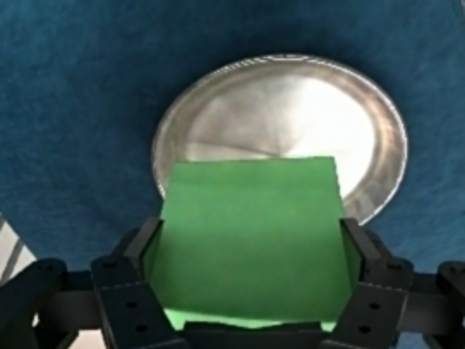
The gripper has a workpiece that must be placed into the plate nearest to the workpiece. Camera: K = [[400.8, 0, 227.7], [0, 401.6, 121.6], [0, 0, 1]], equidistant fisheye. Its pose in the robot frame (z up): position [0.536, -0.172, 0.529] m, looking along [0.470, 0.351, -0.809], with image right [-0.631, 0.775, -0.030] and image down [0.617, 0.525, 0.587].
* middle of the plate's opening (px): [281, 173]
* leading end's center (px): [253, 207]
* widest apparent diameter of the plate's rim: 245 px
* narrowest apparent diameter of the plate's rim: 183 px
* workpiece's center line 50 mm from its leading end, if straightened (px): [255, 300]
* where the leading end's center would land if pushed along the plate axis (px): [253, 169]

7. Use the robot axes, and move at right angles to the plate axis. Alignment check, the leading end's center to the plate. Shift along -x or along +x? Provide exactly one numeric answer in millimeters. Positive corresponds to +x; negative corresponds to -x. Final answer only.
-7.6

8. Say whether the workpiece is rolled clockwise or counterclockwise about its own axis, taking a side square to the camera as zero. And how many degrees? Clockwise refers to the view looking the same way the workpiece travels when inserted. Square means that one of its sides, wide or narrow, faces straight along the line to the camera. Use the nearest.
clockwise, 1°

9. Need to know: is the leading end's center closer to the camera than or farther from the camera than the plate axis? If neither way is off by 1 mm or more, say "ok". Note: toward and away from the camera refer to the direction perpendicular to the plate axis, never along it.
closer

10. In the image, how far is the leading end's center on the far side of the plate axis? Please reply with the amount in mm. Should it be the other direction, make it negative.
-4.2

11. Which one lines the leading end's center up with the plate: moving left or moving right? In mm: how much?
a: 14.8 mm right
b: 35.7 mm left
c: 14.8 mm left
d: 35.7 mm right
a

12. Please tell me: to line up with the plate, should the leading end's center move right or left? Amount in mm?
right, 14.8 mm

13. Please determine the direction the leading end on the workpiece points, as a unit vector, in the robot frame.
[0.05, 0.02, -1.00]

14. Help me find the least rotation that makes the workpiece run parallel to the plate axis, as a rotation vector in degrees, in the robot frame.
[-1, 3, 0]

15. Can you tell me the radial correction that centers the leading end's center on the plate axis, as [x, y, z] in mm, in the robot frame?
[-7.6, 13.3, 0.0]
